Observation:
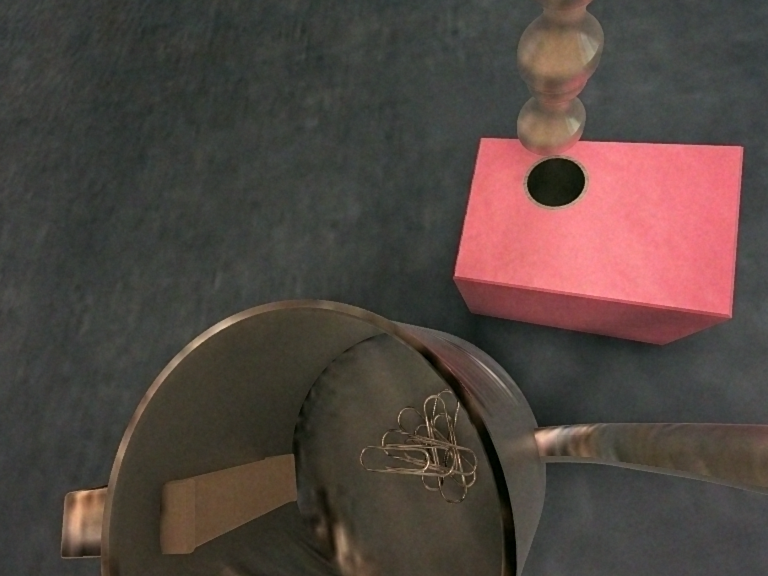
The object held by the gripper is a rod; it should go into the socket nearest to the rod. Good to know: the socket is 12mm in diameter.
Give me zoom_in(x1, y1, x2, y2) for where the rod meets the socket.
zoom_in(380, 0, 650, 270)
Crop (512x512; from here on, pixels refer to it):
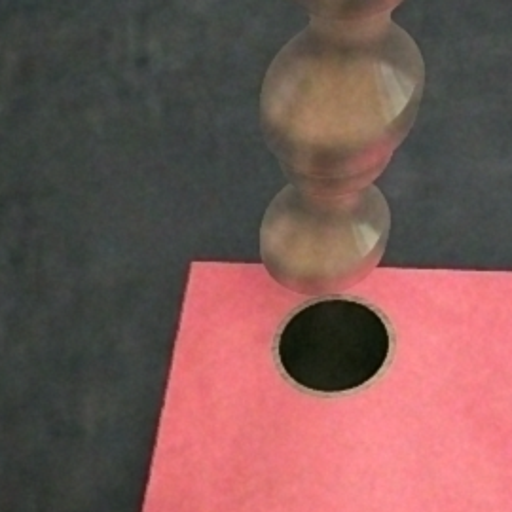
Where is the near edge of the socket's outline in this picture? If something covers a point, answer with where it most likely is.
(326,392)
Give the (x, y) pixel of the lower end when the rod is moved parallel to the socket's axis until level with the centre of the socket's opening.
(308,354)
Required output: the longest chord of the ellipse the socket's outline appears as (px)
111
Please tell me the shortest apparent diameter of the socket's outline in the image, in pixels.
91
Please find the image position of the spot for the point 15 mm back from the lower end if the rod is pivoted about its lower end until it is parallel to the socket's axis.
(334,133)
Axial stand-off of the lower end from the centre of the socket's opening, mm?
21.3 mm
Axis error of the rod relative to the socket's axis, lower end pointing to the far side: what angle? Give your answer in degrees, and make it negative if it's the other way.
-1
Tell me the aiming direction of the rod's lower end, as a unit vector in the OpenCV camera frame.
[0.27, 0.26, 0.93]
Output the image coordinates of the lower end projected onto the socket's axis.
(351,235)
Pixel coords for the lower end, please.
(321,248)
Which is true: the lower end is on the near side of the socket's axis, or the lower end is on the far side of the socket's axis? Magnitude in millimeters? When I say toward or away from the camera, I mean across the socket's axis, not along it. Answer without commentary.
1.3 mm to the near side
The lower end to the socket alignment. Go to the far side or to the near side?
Far side
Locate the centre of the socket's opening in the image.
(332,345)
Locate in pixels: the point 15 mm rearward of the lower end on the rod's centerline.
(337,130)
